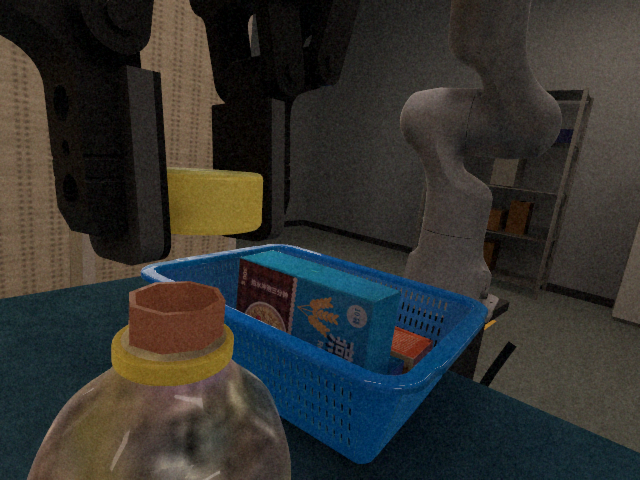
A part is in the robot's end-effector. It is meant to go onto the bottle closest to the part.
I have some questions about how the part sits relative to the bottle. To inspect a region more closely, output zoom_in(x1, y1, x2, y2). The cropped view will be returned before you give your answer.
zoom_in(60, 140, 330, 410)
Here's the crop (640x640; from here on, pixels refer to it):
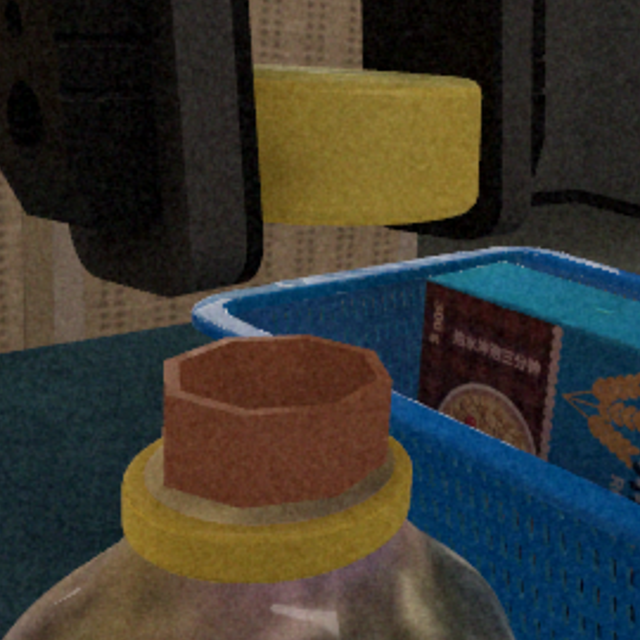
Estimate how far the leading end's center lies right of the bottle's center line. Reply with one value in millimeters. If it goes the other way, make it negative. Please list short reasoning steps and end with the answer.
Leading end at [336, 203], bottle at [279, 370]
Gap along the axis ≈ 19.1 mm
Pushed straight on, it lands at [326, 374]
Its miss has a component of 47.9 px right
Scale that way ≈ 9.69 px/mm
Offset = 47.9 / 9.69 = 4.9 mm
Answer: +4.9
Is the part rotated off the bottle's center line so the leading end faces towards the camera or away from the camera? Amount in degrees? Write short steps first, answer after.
If it were straight, the part would be seen about 78° from end-on
It's seen about 81° from end-on
Its top leans 81 - 78 = 3° away from the camera, so its leading end points towards the camera
Answer: 3° towards
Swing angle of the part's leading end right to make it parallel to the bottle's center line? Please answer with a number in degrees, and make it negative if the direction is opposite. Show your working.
Leading end at [336, 203]
10 mm back along its center line: [337, 107]
If it were straight, that would be at [341, 108]
The difference has a component of 4.2 px left
At about 10.18 px/mm, that's 4.2 / 10.18 = 0.4 mm
Its top leans asin(0.4 / 10) = 2° that way, so its leading end points right
Answer: -2
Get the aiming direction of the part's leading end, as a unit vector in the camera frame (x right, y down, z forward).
[-0.07, 0.98, 0.18]
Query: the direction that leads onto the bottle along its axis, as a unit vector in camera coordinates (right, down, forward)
[-0.12, 0.97, 0.21]
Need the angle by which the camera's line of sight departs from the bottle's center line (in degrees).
68
